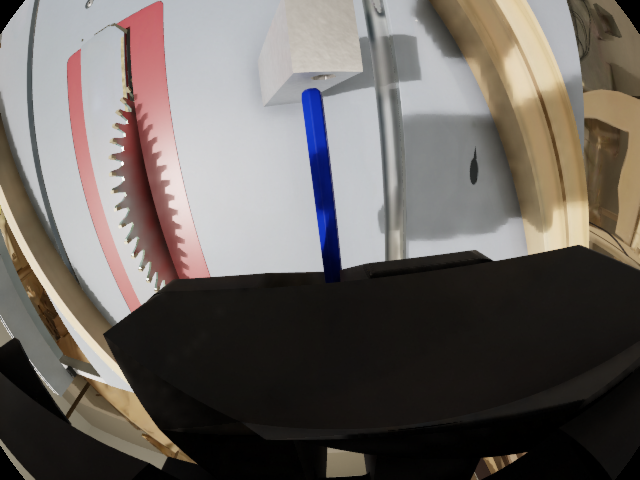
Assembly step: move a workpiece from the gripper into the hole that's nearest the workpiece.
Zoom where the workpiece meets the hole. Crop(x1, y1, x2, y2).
crop(240, 60, 350, 170)
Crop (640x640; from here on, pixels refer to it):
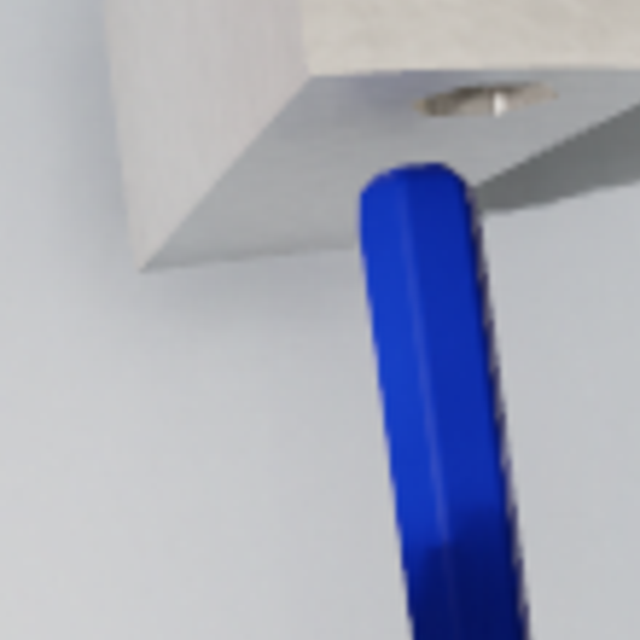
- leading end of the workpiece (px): [412, 170]
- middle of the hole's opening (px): [485, 100]
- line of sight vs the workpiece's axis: 79°
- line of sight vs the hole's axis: 78°
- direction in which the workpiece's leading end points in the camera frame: [-0.12, -0.92, -0.37]
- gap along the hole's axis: 3.5 mm
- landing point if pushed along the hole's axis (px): [405, 108]

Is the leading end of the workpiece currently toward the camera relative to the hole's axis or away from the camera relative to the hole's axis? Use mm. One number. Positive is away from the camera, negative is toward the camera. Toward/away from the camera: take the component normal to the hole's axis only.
-0.1

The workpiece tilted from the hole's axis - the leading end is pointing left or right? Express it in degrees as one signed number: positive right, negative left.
-1

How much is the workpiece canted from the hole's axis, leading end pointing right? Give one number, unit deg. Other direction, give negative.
-1

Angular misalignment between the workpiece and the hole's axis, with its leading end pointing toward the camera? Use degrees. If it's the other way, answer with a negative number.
-2
